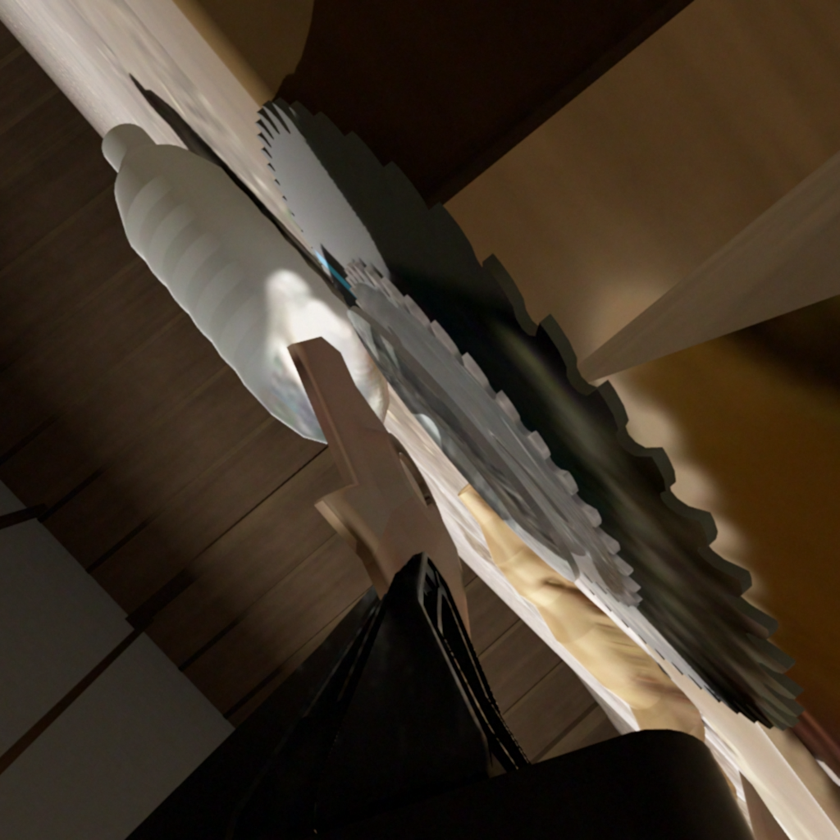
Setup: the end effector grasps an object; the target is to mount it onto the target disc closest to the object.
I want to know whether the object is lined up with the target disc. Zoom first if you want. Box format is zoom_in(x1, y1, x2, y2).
zoom_in(290, 260, 660, 630)
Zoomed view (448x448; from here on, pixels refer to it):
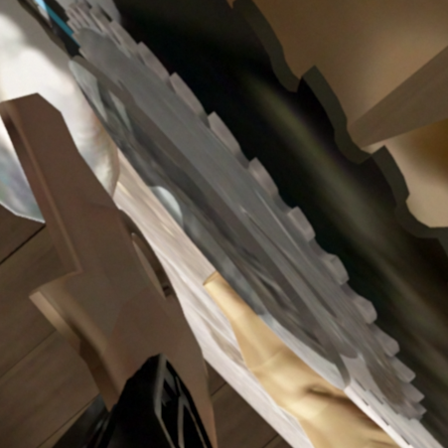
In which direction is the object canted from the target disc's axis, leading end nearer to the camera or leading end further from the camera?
Nearer
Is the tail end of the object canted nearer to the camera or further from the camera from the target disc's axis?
Further
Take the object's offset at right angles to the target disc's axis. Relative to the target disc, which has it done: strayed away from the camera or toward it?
away
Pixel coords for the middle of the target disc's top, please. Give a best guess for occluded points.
(203, 246)
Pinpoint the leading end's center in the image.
(152, 268)
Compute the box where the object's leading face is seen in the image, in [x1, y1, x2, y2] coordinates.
[114, 204, 189, 334]
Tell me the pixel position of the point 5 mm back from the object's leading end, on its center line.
(136, 277)
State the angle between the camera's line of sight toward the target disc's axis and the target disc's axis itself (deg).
86.3°
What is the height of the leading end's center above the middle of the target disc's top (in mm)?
13 mm
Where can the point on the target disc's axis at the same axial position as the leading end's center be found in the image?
(161, 282)
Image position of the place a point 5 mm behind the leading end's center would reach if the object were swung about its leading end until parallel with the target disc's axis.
(138, 280)
